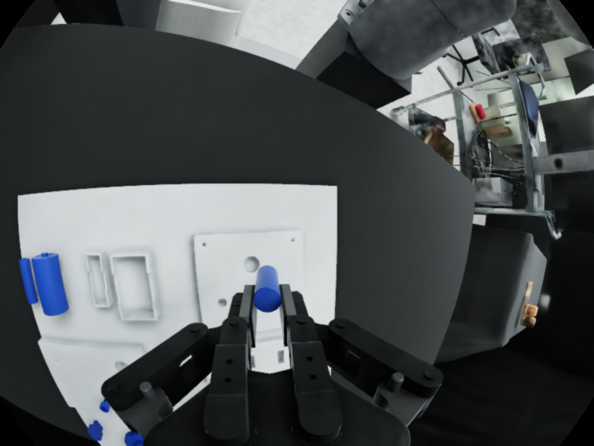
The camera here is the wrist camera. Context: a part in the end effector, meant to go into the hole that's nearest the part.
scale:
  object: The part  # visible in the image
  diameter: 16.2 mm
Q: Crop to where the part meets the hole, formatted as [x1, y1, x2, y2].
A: [230, 220, 340, 330]
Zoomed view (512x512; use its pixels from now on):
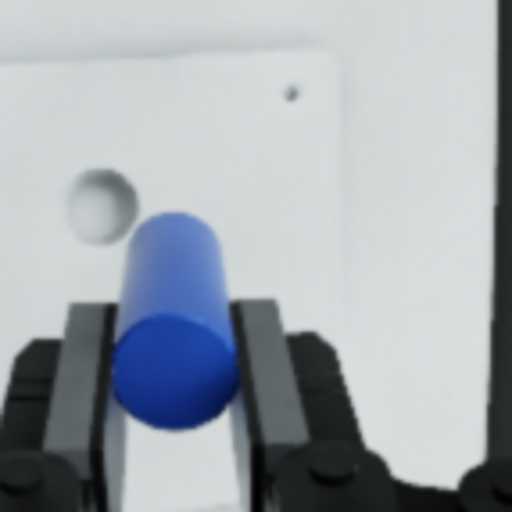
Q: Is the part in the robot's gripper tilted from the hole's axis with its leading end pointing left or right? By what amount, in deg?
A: 15° right
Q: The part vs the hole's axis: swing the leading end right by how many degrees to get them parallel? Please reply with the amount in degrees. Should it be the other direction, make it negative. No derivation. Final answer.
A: -15
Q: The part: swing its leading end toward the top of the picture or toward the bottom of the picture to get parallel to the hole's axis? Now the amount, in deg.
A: 1° down
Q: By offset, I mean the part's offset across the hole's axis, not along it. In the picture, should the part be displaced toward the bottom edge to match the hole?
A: Yes
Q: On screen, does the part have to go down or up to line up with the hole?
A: Down
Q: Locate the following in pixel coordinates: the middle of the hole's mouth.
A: x=99, y=208
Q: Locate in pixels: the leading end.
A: x=174, y=258
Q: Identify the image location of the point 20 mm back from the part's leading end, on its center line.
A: x=174, y=297
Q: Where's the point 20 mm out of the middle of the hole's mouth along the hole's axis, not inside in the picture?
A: x=119, y=231
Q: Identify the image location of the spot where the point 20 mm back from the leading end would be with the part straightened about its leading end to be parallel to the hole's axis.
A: x=209, y=294
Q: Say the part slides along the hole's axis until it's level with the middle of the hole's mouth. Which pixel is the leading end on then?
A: x=105, y=185
